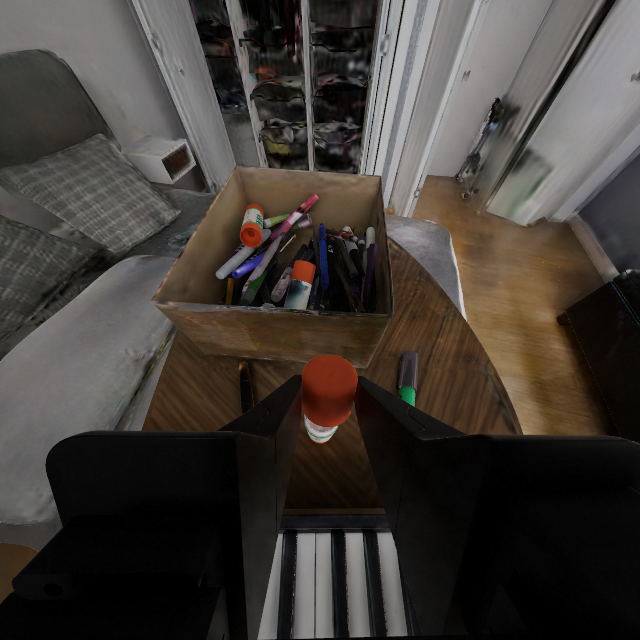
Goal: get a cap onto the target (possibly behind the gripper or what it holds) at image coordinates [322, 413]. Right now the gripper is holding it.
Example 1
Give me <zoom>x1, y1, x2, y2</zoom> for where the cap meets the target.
<zoom>280, 350, 380, 450</zoom>
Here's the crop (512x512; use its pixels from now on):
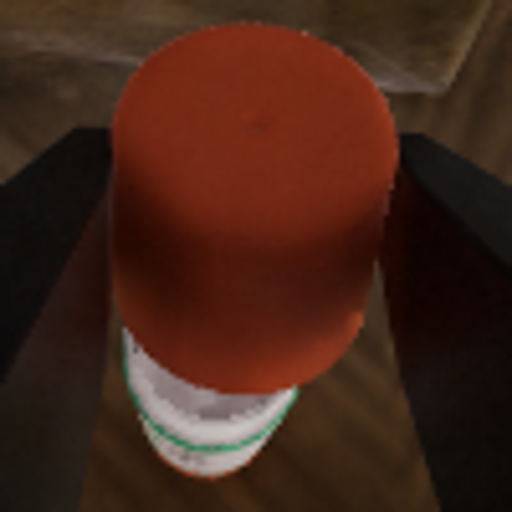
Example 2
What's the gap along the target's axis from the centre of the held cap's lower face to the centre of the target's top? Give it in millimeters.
Hard to tell when looking along the axis: about 27 to 44 mm. A side view would help.
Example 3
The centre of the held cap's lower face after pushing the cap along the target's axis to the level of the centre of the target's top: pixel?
(230, 324)
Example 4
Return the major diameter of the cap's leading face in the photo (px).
258 px
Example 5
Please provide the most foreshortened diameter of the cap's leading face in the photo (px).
231 px
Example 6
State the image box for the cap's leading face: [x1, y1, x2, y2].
[112, 163, 368, 396]
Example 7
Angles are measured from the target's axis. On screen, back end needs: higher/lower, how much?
Lower, 21°
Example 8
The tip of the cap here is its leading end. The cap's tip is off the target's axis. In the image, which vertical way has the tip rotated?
Down
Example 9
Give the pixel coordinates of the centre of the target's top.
(215, 324)
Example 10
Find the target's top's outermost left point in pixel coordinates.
(124, 324)
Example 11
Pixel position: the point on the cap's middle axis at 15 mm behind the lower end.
(249, 177)
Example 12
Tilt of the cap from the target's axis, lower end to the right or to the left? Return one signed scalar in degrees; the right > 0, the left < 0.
-2
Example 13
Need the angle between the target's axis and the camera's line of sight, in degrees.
9°
